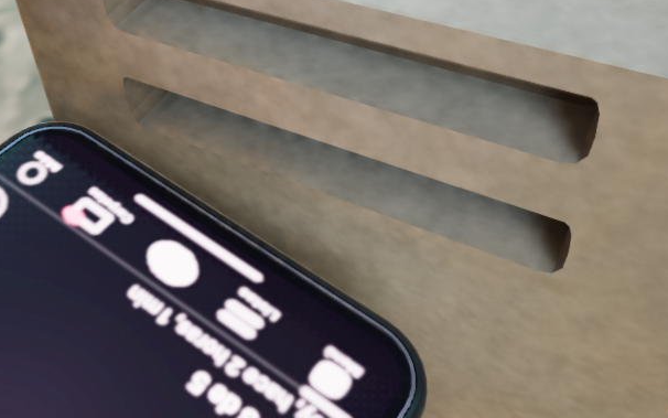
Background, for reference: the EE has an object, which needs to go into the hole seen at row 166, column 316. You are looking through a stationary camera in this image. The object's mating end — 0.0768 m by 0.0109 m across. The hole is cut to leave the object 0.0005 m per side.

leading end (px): (228, 233)
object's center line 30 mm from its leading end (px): (96, 370)
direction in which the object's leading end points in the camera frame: [0.60, -0.49, 0.63]
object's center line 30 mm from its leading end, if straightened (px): (113, 388)
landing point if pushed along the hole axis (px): (273, 172)
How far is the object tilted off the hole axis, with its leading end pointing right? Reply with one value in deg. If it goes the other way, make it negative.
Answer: 6.3
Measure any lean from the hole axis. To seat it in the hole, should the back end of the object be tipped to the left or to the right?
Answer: right
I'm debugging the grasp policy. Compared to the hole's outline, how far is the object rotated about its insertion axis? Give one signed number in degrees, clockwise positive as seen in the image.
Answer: 9.9°
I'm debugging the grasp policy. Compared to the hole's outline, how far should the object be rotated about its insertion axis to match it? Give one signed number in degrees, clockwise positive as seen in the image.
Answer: -9.9°
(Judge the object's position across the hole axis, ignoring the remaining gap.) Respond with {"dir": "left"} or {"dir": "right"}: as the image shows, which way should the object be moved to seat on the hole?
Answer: {"dir": "right"}
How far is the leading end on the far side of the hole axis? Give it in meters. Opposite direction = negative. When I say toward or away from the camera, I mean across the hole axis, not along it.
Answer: 0.009
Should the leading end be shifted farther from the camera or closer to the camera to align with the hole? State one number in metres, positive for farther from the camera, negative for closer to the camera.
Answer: -0.009
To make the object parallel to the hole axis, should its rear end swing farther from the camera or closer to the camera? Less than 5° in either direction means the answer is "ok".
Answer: ok
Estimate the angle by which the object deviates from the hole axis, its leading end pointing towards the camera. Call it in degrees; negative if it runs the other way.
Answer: -1.4
